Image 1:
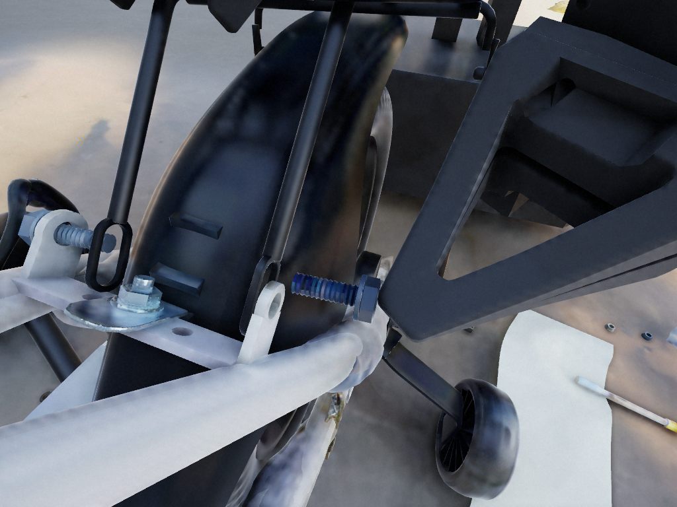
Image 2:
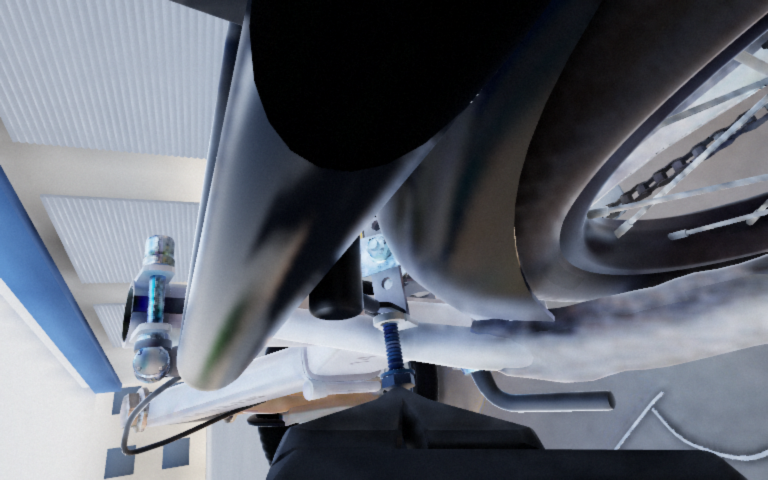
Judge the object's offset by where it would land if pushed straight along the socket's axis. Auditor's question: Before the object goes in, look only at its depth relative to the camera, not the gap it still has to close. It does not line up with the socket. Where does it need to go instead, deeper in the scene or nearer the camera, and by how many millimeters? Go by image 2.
Deeper in the scene, 7 mm

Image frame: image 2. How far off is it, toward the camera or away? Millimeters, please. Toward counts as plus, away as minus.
+7 mm

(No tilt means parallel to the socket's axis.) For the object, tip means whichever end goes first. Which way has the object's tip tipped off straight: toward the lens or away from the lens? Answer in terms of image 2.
Away from the lens, by 4°.

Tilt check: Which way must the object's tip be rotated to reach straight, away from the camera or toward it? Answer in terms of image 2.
The tip must be rotated 4° toward the camera.

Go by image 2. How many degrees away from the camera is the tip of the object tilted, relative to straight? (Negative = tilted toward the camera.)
4°
